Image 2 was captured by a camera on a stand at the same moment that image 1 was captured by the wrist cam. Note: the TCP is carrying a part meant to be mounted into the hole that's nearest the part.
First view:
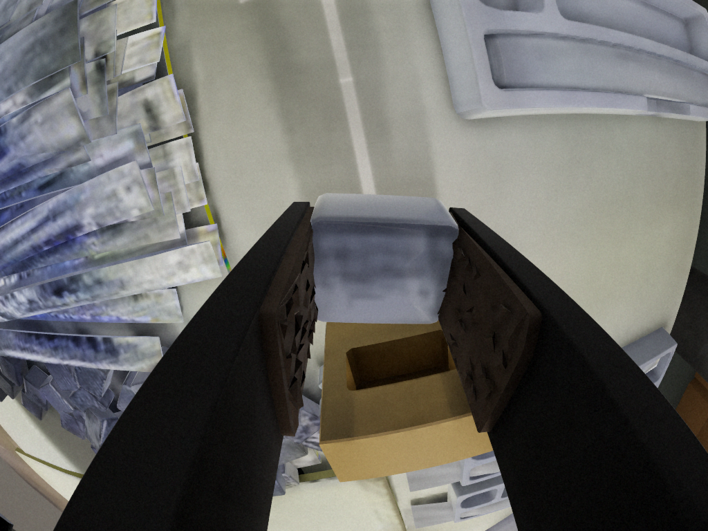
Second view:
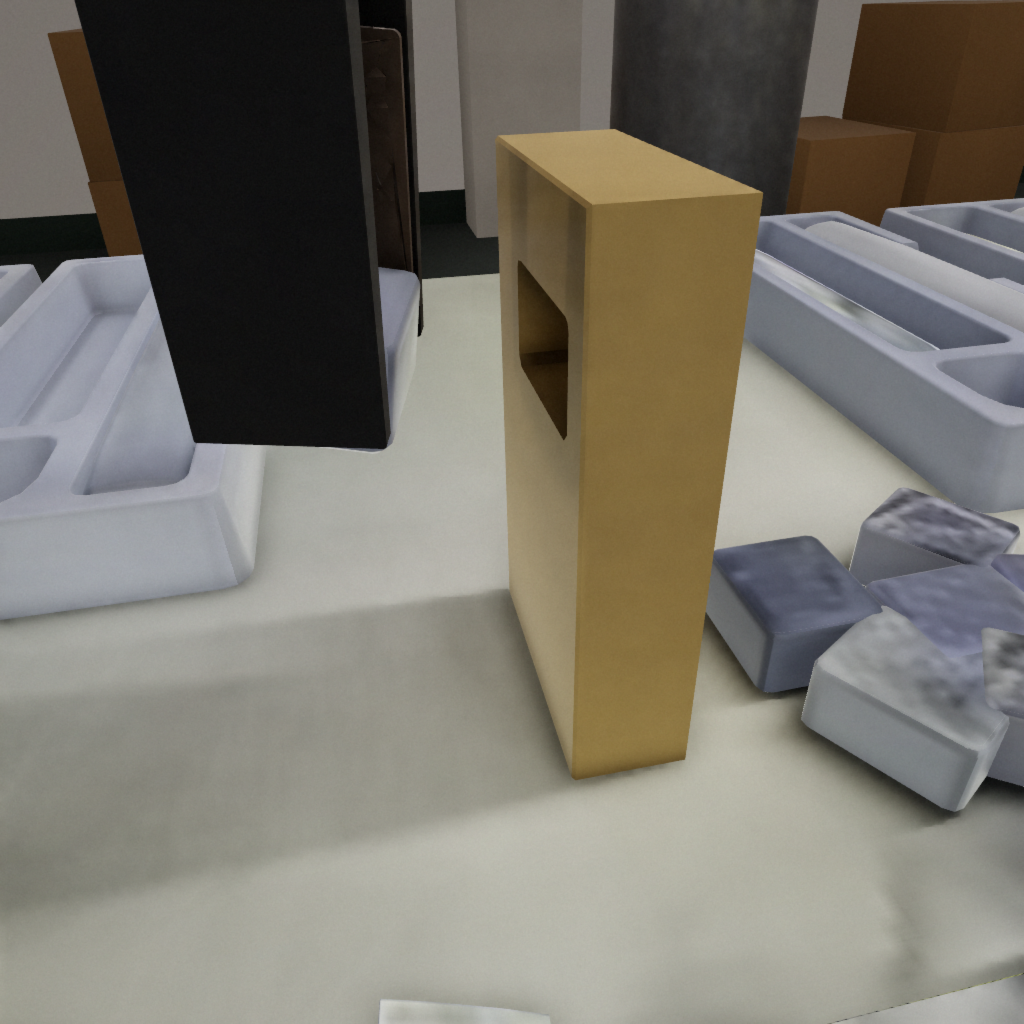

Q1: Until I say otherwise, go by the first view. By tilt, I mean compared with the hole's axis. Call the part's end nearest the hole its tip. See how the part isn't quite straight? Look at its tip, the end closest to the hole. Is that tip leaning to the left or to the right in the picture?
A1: Left

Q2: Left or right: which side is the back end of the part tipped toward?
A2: Right

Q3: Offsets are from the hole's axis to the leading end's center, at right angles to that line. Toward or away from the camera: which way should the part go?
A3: Away from the camera

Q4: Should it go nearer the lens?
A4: No

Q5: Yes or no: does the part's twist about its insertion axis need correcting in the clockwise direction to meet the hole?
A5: No

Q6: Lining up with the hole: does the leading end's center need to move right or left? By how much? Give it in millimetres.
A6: Right, 4.2 mm

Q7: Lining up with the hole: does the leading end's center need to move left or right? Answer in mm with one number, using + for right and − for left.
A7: 4.2

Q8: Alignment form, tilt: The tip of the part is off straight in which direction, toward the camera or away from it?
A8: The tip is off straight by 8° away from the camera.

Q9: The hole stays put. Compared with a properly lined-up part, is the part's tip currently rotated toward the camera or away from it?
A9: The tip is rotated 8° away from the camera.
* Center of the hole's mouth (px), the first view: (400, 358)
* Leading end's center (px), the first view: (375, 304)
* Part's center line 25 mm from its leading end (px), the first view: (382, 215)
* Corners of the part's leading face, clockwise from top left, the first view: (320, 283), (426, 286), (438, 326), (313, 324)
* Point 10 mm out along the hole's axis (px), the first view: (396, 333)
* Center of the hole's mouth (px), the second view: (540, 345)
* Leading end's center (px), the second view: (407, 359)
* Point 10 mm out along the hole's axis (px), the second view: (480, 351)
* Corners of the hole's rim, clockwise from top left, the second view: (517, 256), (568, 320), (566, 446), (519, 363)
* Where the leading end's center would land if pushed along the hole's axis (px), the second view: (546, 345)
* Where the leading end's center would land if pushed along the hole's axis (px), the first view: (387, 364)

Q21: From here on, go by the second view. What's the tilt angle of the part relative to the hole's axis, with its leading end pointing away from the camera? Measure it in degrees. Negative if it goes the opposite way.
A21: -9
